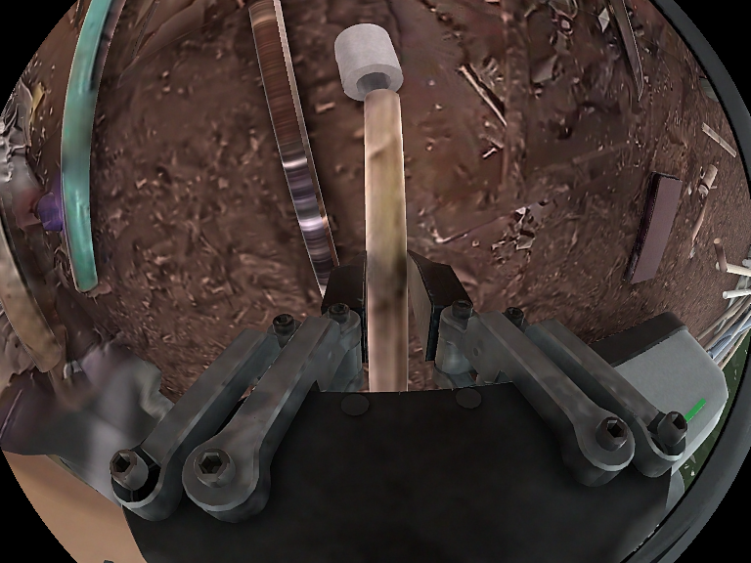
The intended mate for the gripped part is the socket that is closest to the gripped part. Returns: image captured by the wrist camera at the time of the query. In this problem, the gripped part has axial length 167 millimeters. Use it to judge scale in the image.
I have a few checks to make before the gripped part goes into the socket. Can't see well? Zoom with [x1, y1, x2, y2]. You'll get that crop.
[290, 40, 460, 210]
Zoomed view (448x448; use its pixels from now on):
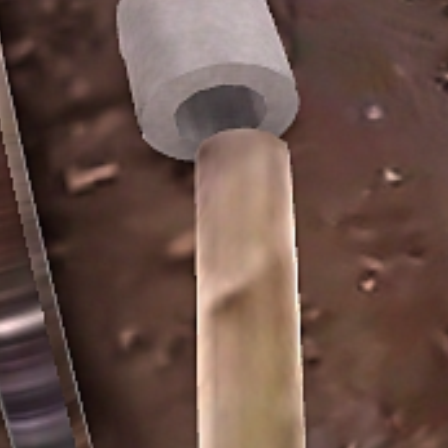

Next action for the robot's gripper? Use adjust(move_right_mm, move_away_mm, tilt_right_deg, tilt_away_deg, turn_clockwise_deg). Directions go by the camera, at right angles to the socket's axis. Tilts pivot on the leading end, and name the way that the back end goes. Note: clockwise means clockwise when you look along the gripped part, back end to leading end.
adjust(-2.2, -0.6, 10, 0, 0)

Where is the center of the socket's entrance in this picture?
(220, 115)

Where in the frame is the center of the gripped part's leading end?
(242, 154)

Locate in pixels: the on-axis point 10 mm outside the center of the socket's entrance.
(230, 150)

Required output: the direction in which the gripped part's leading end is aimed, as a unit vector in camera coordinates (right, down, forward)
[-0.02, -1.00, -0.02]

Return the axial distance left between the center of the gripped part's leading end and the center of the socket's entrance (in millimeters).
11

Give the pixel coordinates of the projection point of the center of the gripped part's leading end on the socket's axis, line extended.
(231, 155)

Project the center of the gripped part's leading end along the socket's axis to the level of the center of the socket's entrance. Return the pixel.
(231, 114)
